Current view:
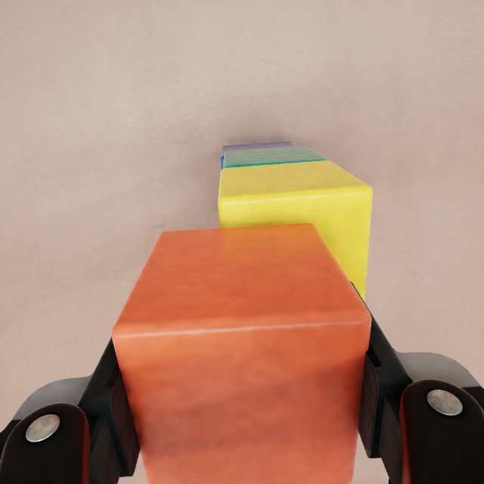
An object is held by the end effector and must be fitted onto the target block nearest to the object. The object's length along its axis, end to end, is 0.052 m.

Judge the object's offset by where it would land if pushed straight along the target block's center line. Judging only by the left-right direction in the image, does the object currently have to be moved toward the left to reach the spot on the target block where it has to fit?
No
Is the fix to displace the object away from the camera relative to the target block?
No
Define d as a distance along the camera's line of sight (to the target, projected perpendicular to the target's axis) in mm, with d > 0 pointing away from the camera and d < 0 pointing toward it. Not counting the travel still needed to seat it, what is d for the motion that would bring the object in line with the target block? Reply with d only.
-6
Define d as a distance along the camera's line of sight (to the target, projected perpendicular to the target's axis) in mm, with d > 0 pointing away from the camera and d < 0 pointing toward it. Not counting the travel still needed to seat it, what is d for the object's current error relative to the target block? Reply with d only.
6
